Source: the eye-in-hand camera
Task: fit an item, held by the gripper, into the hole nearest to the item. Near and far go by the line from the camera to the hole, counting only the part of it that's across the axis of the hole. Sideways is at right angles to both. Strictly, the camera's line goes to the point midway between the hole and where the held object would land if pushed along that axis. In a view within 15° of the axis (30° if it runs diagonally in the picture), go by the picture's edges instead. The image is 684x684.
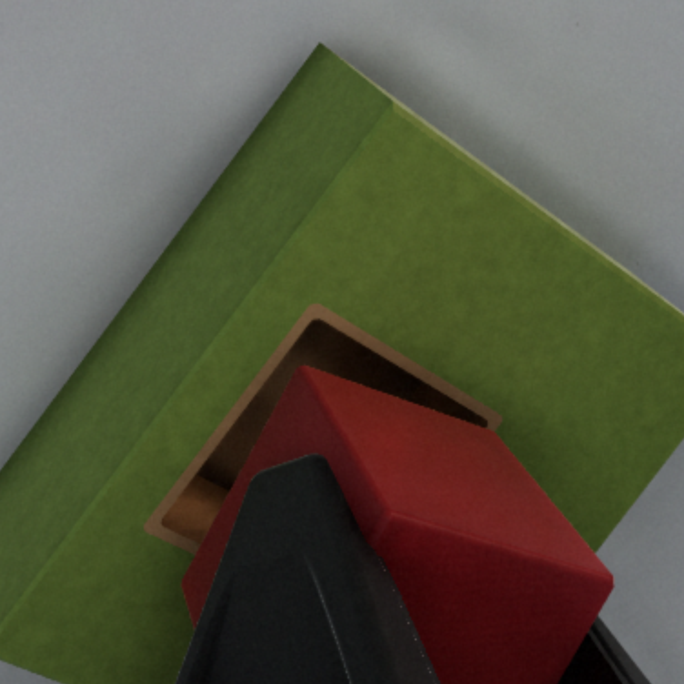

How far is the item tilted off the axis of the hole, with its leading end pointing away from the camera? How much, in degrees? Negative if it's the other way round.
-0.3
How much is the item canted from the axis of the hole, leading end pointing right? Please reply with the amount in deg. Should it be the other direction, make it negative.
-0.3
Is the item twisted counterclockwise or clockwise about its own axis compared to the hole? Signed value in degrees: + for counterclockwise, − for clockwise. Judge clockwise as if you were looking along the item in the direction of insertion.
9.6
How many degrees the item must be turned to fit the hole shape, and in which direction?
9.6° clockwise
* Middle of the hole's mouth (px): (330, 471)
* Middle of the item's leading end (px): (341, 503)
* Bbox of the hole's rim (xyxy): [157, 315, 490, 612]
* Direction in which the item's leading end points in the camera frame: [-0.33, -0.28, 0.90]
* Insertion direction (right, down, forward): [-0.32, -0.28, 0.90]
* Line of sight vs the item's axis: 39.6°
